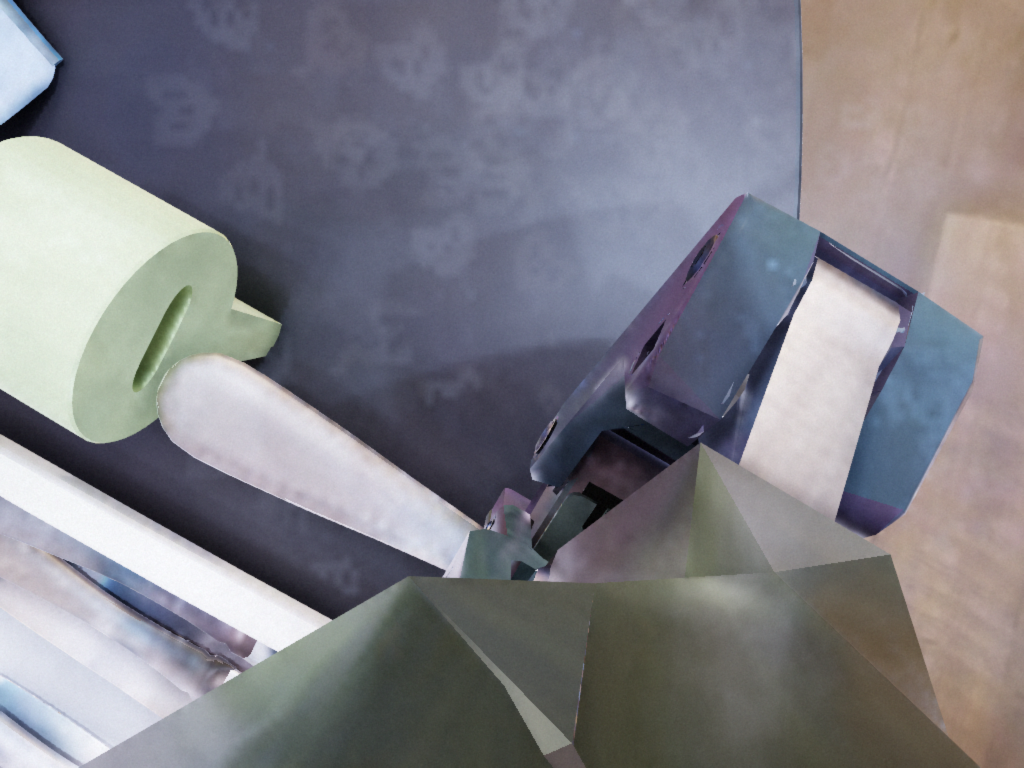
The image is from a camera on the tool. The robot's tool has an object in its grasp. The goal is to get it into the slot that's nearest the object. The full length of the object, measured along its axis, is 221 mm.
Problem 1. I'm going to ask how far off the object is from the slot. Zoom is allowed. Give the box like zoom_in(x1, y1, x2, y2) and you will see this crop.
zoom_in(0, 150, 500, 650)
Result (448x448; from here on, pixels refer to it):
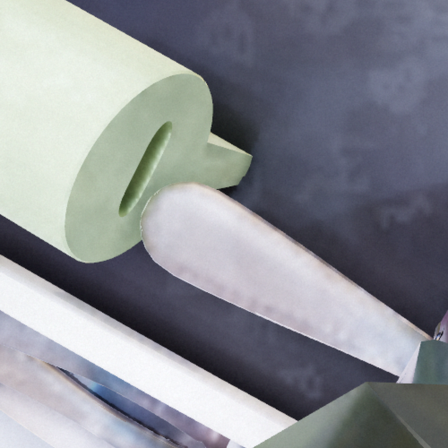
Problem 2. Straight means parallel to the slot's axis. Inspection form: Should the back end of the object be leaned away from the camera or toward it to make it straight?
The back end should be leaned 9° toward the camera.
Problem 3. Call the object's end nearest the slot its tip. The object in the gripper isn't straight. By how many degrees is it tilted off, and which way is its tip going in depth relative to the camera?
9°, tip toward the camera
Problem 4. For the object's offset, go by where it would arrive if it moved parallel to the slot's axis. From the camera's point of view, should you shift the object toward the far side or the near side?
The near side
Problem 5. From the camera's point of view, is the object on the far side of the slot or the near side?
The far side
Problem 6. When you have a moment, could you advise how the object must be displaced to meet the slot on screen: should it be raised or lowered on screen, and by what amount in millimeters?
Raised, 6.4 mm
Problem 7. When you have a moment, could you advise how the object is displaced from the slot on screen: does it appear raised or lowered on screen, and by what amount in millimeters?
Lowered, 6.4 mm
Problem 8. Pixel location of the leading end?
(146, 204)
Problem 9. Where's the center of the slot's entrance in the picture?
(145, 169)
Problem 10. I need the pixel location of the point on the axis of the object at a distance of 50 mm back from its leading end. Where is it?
(347, 318)
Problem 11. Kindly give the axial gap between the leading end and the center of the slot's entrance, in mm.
2.1 mm
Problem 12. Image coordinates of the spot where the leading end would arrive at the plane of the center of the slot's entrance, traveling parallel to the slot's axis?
(138, 200)
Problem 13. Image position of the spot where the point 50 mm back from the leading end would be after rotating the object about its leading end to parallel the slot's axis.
(342, 320)
